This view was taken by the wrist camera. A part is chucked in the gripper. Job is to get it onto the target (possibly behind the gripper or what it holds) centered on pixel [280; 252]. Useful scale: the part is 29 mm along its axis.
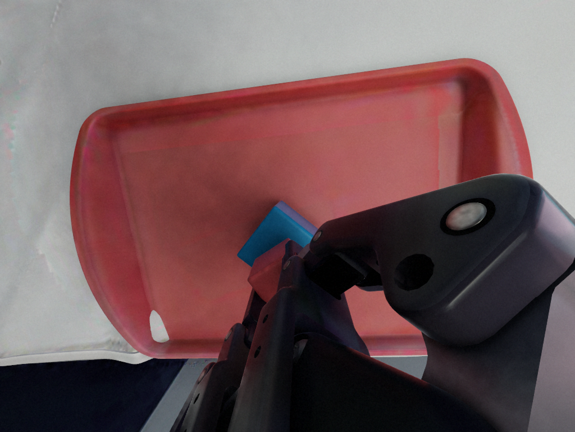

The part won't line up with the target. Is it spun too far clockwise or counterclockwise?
It's spun 18° too far clockwise.

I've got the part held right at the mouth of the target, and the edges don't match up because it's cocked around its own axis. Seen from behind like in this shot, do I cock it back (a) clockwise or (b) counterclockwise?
b

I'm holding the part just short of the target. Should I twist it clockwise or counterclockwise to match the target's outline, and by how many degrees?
Counterclockwise, 18 degrees.

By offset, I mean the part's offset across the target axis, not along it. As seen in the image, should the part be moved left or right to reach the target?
Left

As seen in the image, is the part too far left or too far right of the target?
Too far right

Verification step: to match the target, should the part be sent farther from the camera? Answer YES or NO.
NO

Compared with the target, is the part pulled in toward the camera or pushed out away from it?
Pushed out

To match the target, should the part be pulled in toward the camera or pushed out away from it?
Pulled in
